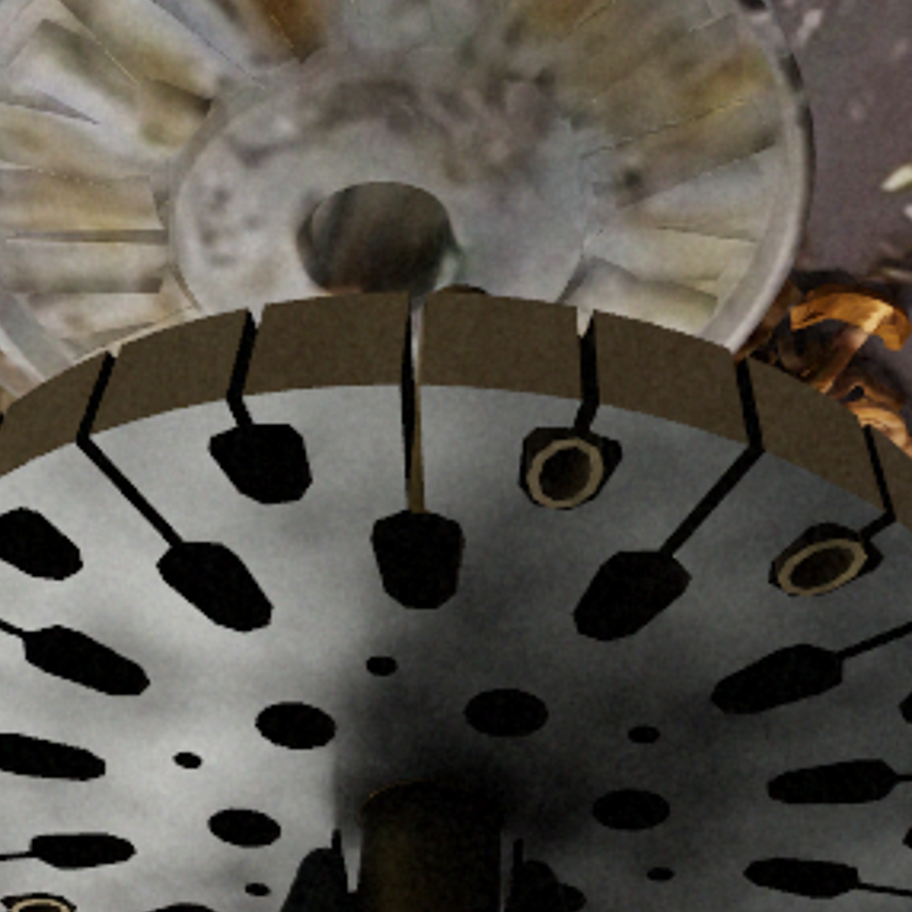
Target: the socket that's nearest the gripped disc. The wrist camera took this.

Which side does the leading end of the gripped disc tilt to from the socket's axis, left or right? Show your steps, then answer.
Leading end at [461, 316]
50 mm back along its center line: [448, 548]
If it were straight, that would be at [487, 584]
The difference has a component of 37.3 px left
At about 7.47 px/mm, that's 37.3 / 7.47 = 5.0 mm
Its tail end leans asin(5.0 / 50) = 6° that way, so its leading end points right
Final answer: Right
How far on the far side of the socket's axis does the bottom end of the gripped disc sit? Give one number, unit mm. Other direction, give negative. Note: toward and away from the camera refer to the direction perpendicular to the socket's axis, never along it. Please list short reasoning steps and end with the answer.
Leading end at [461, 316], socket at [380, 246]
Gap along the axis ≈ 6.0 mm
Pushed straight in, it lands at [458, 289]
Its miss has a component of 49.4 px away from the camera
Scale that way ≈ 4.51 px/mm
Offset = 49.4 / 4.51 = 11.0 mm
Final answer: 11.0
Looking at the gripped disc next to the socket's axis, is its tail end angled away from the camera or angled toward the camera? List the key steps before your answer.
If it were straight, the gripped disc would be seen about 47° from end-on
It's seen about 38° from end-on
Its tail end leans 47 - 38 = 9° toward the camera, so its leading end points away from the camera
Final answer: Toward
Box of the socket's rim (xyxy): [299, 183, 461, 302]
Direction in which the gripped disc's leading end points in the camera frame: [0.06, -0.68, 0.73]
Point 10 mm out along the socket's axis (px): [382, 292]
